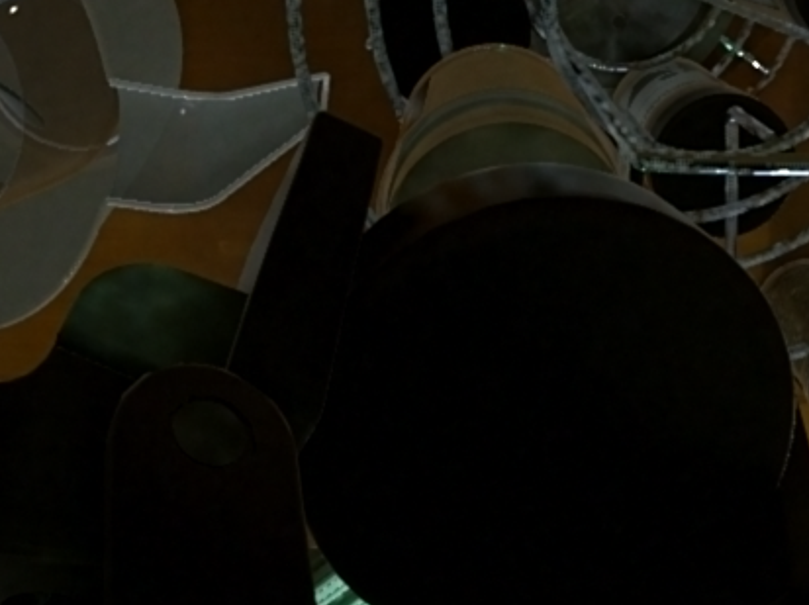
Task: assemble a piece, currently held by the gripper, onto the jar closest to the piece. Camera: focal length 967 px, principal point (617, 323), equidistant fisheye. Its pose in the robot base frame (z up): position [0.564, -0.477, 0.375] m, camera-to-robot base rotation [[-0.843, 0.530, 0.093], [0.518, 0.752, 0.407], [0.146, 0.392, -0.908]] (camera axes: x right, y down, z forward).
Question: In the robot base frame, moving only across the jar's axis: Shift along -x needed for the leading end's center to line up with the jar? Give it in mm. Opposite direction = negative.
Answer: -2.4
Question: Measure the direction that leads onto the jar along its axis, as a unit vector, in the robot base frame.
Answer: [0.00, 0.00, -1.00]
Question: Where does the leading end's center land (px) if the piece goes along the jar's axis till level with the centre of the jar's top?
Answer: (502, 192)
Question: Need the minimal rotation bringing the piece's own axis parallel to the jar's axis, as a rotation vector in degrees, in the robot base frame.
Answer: [3, 7, 0]
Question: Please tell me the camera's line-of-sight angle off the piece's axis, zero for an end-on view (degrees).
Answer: 28 degrees
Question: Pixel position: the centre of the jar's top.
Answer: (506, 223)
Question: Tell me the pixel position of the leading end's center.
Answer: (528, 392)
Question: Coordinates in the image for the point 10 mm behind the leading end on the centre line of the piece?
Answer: (550, 441)
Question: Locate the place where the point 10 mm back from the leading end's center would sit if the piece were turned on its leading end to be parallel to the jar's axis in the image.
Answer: (536, 444)
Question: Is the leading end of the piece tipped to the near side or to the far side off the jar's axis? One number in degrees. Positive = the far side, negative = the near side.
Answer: 1
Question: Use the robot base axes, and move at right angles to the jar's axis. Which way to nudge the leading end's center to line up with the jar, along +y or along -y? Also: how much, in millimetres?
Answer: +y, 5.0 mm
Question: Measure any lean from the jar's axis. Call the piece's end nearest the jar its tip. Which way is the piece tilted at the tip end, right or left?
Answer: Left
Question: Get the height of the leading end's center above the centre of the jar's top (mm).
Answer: 72.0 mm
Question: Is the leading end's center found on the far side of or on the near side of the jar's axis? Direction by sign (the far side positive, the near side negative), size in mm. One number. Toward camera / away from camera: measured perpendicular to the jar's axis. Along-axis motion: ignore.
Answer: -5.6
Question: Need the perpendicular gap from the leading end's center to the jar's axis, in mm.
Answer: 5.6 mm
